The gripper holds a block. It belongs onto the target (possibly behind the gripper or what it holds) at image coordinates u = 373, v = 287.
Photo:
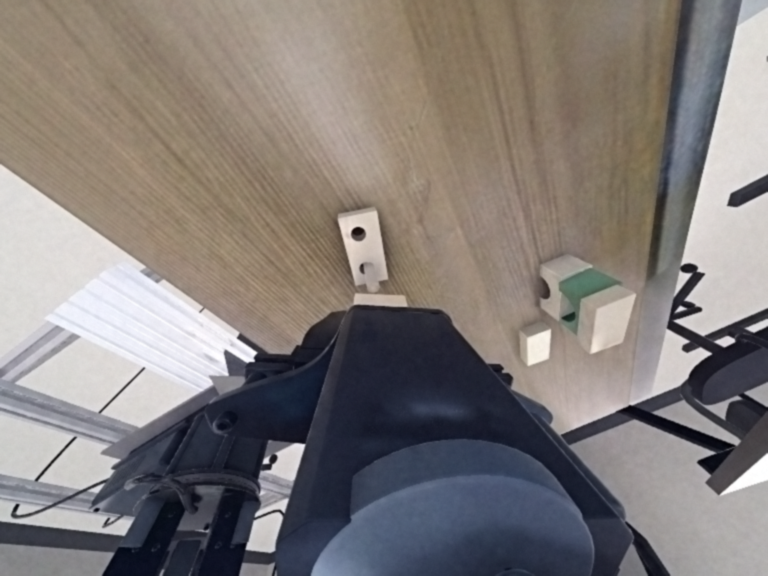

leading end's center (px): (379, 314)
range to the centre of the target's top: 15.9 cm
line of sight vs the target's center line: 32 degrees
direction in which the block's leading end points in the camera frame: [-0.04, -0.47, 0.88]
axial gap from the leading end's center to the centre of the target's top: 27.5 mm
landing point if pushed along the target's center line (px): (374, 290)

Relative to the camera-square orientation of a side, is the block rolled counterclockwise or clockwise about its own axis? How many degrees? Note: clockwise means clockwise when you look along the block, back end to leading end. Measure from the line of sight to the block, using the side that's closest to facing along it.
4 degrees clockwise

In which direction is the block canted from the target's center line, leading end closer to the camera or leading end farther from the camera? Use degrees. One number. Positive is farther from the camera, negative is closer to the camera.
4

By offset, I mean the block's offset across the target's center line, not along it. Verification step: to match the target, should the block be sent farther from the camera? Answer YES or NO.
NO

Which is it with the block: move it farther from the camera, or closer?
Move it closer to the camera, 2.6 mm.

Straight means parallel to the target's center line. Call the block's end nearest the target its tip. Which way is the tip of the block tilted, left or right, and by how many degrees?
Right, 6 degrees

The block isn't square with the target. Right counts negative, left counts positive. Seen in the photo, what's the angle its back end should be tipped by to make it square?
-6°
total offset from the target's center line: 2.6 mm
